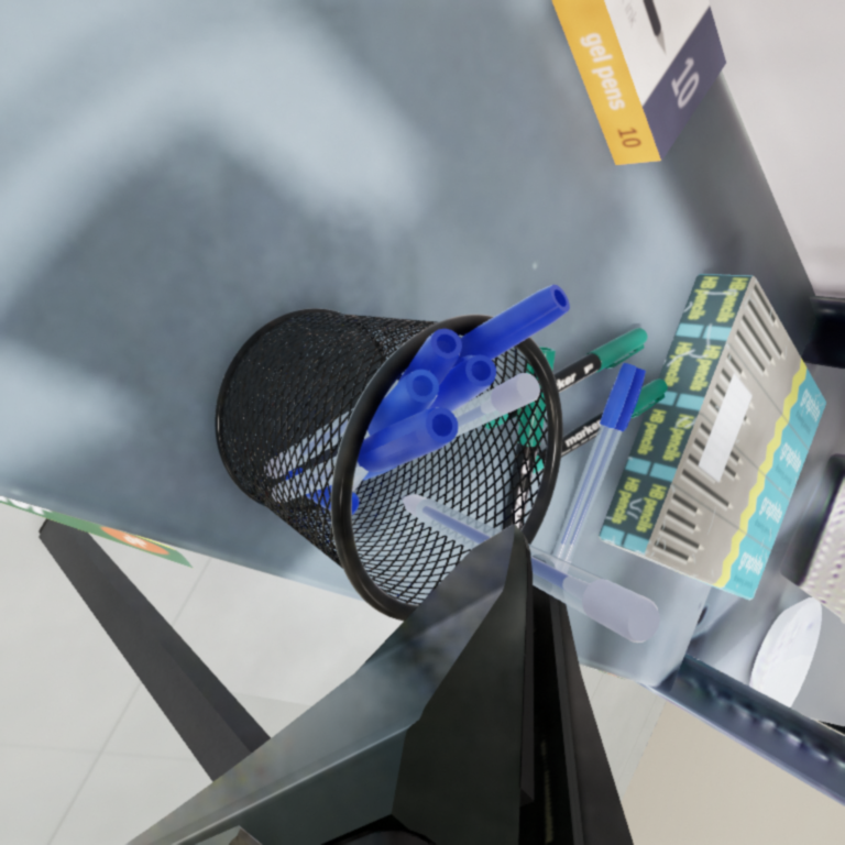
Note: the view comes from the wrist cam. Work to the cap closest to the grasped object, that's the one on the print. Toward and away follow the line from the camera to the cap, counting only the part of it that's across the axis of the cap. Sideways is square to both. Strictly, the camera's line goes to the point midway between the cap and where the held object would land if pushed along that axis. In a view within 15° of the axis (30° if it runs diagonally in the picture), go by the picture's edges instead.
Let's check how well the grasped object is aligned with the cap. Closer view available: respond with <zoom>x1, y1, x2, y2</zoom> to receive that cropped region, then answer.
<zoom>290, 350, 480, 540</zoom>
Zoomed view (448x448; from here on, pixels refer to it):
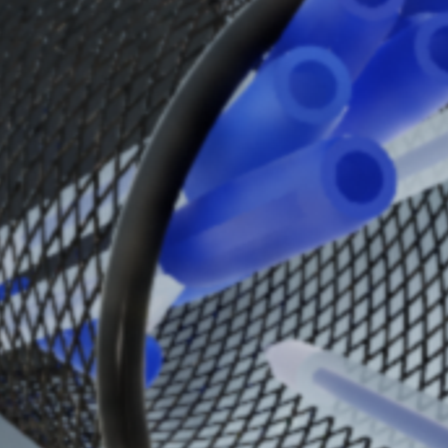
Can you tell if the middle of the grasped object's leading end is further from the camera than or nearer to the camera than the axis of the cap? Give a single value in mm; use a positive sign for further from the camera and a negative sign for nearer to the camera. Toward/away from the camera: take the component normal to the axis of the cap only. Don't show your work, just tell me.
+6
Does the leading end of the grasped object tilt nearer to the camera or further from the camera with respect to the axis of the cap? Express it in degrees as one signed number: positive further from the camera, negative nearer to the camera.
+24.4
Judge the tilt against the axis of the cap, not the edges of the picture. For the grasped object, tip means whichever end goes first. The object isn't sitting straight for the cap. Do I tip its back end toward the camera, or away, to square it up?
Away
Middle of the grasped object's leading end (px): (263, 348)
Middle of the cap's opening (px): (138, 365)
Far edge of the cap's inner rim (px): (155, 373)
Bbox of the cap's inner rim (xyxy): [117, 341, 158, 389]
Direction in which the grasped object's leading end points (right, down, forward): [-0.34, -0.05, 0.94]
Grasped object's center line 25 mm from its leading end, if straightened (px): (382, 401)
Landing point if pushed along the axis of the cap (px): (196, 317)
